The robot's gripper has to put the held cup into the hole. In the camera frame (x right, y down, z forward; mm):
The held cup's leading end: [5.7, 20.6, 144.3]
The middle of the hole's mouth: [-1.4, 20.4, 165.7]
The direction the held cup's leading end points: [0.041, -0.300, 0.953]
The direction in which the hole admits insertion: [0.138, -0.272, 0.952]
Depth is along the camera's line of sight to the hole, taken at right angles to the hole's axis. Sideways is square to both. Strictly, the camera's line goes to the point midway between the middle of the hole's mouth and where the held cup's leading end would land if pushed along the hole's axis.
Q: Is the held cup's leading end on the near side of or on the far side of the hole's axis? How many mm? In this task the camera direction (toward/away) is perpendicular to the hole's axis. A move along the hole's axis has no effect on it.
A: 8 mm to the near side
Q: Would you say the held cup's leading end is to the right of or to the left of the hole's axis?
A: right
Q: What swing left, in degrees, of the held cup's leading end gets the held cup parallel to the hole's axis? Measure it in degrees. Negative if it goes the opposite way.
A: -6
